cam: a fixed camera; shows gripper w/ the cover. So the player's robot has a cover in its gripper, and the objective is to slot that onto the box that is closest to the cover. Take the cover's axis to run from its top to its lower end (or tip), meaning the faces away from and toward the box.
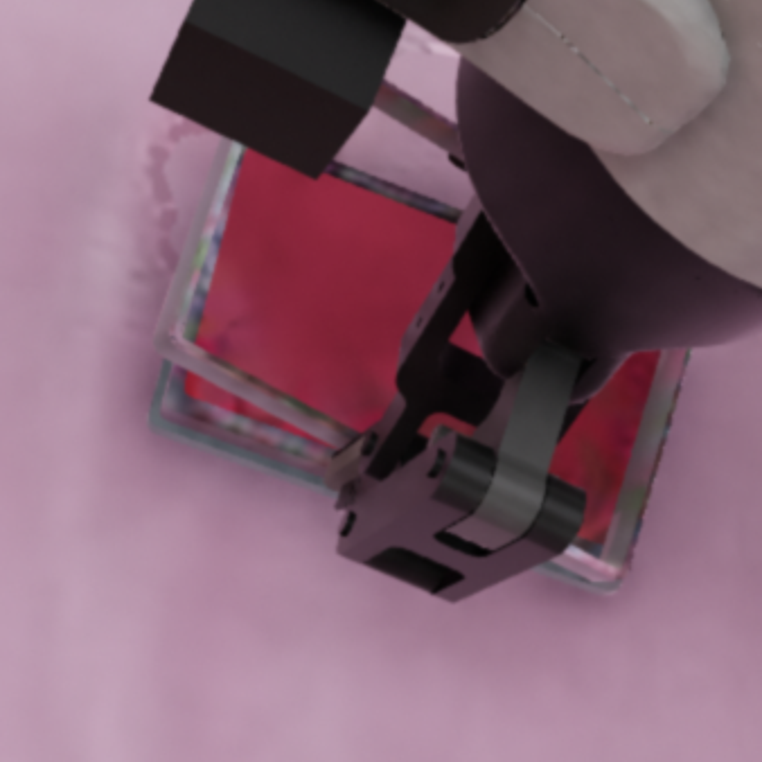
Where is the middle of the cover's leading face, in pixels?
(434, 313)
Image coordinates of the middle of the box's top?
(435, 348)
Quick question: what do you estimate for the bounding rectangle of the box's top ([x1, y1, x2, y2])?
[138, 122, 697, 579]
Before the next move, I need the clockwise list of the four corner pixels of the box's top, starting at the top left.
(244, 122), (697, 299), (631, 579), (138, 405)
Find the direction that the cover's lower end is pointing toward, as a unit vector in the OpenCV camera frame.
[-0.53, 0.19, 0.83]
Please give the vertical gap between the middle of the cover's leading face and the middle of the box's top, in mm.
21.7
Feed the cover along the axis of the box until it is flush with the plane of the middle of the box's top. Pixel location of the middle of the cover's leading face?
(410, 340)
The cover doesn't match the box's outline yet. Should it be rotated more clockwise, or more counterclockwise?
It should be rotated more counterclockwise.
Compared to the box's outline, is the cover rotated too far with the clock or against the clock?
with
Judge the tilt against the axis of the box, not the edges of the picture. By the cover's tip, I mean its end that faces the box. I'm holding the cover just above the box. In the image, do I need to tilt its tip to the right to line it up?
Yes
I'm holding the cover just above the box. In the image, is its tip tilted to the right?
No
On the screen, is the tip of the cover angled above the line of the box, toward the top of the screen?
Yes
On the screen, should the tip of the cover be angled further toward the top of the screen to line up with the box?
No
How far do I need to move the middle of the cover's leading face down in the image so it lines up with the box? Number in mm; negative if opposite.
1.5
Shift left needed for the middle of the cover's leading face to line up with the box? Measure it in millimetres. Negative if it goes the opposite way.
-6.3
